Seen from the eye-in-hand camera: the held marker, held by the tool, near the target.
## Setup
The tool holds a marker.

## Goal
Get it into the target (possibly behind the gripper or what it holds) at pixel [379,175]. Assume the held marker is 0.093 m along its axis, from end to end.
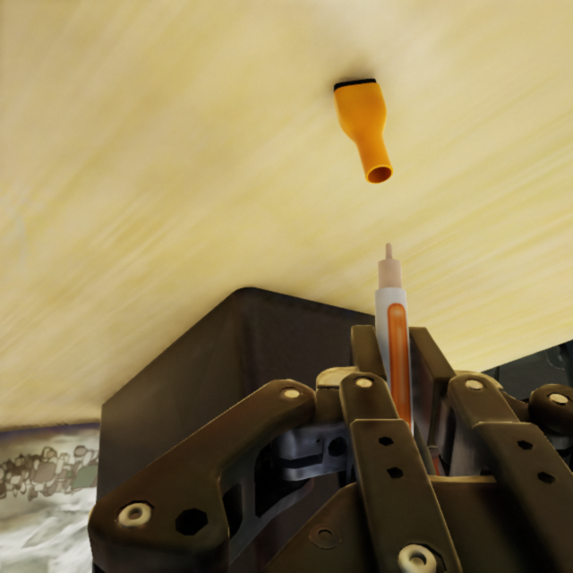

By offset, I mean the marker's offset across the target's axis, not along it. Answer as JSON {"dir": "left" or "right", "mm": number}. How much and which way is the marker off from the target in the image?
{"dir": "left", "mm": 3.4}
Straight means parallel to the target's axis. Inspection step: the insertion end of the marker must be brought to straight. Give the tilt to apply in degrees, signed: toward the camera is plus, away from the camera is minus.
-7°
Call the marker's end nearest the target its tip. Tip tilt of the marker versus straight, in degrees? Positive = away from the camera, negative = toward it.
-7°
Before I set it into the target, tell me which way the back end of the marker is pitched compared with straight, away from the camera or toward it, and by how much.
Away from the camera by 7°
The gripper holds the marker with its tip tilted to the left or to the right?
The tip is tilted to the right.
